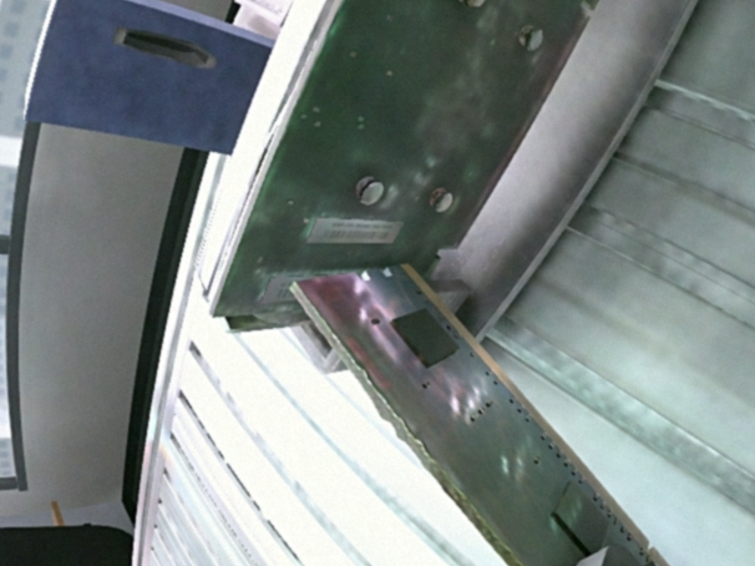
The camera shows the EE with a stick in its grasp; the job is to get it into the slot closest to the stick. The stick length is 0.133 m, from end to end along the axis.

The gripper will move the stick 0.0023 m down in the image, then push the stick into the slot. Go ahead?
Not yet. Swing the stick's tail end 4 degrees left and 10 degrees up in the image, pivoting on its leading end. Then make that move, and push it straight in.
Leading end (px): [358, 273]
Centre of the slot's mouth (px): [167, 47]
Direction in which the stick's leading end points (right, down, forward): [-0.58, -0.69, 0.44]
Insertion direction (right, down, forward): [-0.54, -0.59, 0.60]
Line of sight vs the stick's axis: 69 degrees
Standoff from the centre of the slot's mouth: 0.1301 m
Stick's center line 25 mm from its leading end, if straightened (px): [455, 387]
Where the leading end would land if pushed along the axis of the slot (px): [165, 42]
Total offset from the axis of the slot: 0.0023 m
